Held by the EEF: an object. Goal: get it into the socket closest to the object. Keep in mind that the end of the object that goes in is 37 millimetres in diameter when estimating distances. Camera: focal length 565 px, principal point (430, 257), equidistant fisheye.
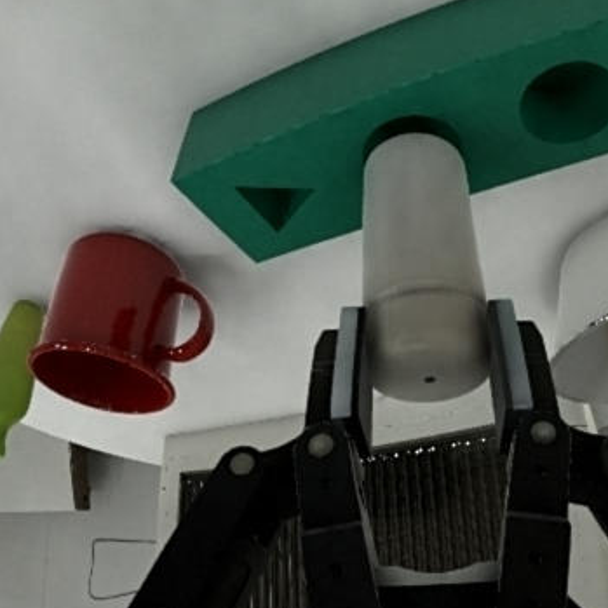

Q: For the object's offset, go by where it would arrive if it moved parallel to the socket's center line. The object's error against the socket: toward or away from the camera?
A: Toward
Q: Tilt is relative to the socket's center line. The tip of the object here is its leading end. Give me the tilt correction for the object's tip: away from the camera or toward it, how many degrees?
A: Toward the camera, 4°
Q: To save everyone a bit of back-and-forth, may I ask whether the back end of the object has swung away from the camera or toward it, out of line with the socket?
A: Toward
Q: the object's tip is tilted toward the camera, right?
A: no
